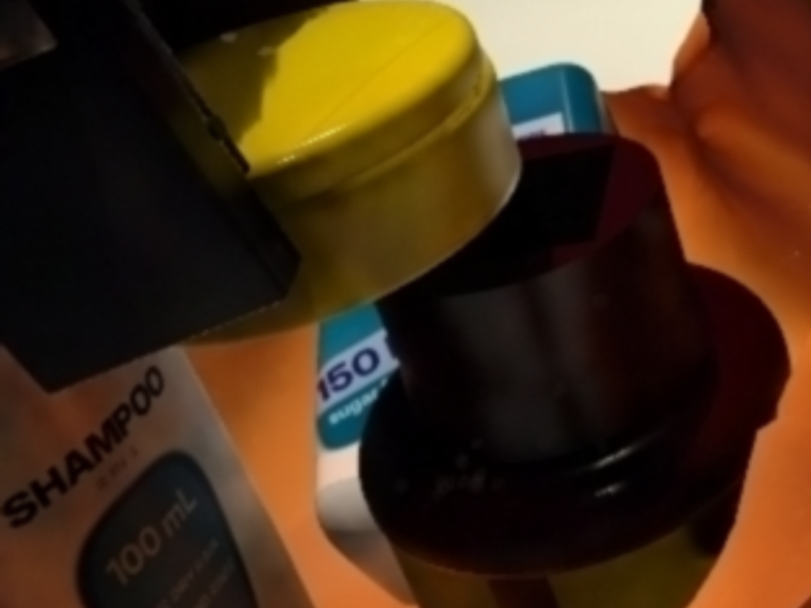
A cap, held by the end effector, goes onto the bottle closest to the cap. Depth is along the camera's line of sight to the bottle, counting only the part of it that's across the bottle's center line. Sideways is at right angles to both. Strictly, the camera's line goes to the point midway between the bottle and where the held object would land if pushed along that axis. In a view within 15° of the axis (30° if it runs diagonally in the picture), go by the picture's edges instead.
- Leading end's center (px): (318, 220)
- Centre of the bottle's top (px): (510, 206)
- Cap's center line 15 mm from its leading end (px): (256, 82)
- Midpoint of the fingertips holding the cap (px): (253, 197)
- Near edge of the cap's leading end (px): (339, 315)
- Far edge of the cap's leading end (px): (302, 146)
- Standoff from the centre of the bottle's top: 8.1 mm
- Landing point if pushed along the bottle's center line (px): (348, 288)
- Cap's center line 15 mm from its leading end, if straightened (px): (259, 81)

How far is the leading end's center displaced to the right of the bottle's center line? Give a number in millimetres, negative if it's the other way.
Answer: -17.8

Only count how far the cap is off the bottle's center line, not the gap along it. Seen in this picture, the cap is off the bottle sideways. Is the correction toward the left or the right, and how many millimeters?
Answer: Toward the right, 17.8 mm

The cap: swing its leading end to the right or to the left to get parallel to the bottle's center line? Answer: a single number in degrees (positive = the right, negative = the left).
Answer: -1

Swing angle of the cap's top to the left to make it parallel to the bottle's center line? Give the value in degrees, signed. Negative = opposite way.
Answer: -1

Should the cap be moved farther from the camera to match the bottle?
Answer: Yes

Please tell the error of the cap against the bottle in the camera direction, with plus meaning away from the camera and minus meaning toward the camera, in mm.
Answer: -4.8 mm
